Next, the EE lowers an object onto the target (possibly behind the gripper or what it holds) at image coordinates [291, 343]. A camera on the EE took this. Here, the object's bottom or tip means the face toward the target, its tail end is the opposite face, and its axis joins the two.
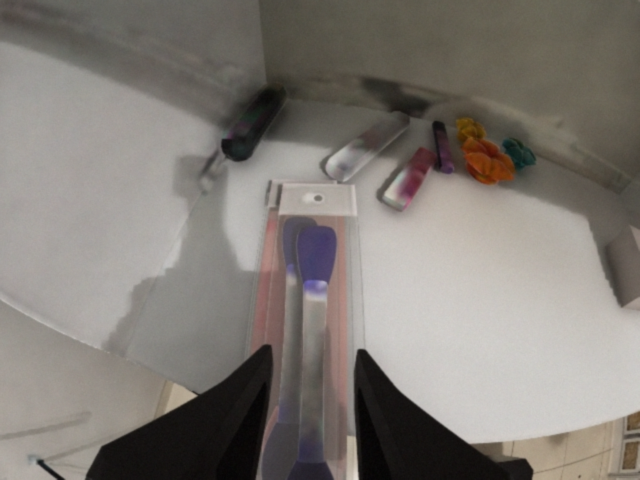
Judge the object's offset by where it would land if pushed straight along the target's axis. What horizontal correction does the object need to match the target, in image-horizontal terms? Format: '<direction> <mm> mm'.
left 10.0 mm

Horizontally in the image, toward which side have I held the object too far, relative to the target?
The right.

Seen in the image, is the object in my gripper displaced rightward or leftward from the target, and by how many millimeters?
Rightward, 10.0 mm

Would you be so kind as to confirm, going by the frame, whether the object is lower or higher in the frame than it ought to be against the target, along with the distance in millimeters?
Lower, 1.0 mm

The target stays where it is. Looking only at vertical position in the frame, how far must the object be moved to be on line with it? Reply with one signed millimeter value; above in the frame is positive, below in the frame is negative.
+1.0 mm

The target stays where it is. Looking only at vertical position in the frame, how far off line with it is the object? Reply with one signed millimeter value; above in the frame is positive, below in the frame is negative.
-1.0 mm
